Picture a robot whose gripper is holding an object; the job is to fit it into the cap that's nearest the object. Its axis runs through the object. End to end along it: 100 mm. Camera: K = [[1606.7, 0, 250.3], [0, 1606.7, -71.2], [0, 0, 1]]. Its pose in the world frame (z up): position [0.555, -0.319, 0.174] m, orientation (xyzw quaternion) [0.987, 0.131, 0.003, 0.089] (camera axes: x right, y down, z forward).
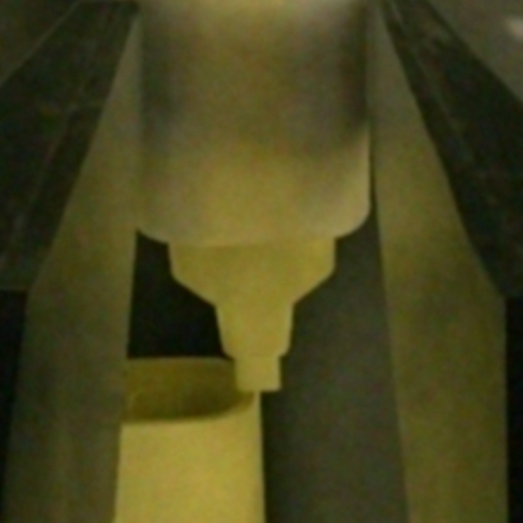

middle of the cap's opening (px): (148, 390)
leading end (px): (257, 387)
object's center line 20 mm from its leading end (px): (251, 226)
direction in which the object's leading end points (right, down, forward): [0.03, 0.92, 0.39]
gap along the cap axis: 1.3 mm
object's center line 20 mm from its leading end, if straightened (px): (249, 206)
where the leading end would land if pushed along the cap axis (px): (258, 398)
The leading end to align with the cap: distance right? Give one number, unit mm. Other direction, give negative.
-11.7
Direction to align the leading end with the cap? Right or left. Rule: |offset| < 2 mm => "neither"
left
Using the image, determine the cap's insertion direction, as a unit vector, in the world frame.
[0.30, -0.95, 0.00]
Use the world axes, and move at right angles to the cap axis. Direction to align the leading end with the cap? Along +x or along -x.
-x
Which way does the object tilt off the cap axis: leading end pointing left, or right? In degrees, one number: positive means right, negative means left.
0
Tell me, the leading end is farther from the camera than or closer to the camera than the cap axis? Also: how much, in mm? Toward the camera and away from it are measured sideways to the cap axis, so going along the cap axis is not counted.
3.7 mm closer
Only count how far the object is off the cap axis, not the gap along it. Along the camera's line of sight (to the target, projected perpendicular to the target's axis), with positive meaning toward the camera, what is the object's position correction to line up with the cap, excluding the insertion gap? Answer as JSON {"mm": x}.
{"mm": -3.7}
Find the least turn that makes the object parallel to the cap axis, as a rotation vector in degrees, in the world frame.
[-12, -4, 1]
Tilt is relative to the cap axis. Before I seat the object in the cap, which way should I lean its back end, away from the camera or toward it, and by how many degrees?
Away from the camera, by 13 degrees.
